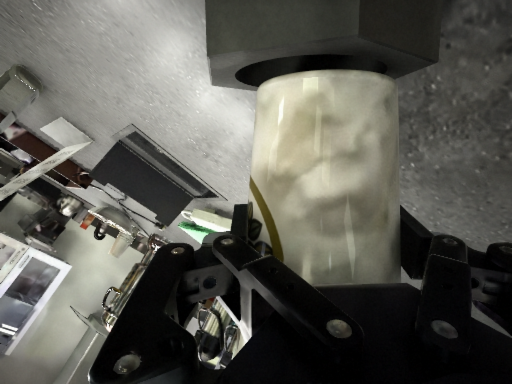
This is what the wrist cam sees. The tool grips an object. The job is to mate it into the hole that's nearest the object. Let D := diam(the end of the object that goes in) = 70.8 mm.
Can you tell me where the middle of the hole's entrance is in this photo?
(308,76)
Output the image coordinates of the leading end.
(324,85)
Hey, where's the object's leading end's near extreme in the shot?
(326,67)
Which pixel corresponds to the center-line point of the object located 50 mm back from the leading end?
(320,187)
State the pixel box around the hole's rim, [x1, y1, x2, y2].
[235, 54, 387, 89]
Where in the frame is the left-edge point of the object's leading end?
(259,87)
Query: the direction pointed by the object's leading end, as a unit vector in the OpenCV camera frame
[0.01, -0.99, -0.13]
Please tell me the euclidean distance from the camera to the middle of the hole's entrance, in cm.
17.3 cm
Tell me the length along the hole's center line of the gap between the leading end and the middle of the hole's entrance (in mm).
6.9 mm
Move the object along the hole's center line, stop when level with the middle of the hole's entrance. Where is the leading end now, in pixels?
(324,70)
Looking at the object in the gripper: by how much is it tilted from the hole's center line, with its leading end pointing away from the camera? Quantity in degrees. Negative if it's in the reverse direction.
1
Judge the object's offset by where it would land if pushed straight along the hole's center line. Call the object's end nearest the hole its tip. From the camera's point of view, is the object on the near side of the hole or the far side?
The near side.
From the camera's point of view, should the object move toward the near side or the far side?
Toward the far side.
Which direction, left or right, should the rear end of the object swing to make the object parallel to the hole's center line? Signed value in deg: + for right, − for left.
1
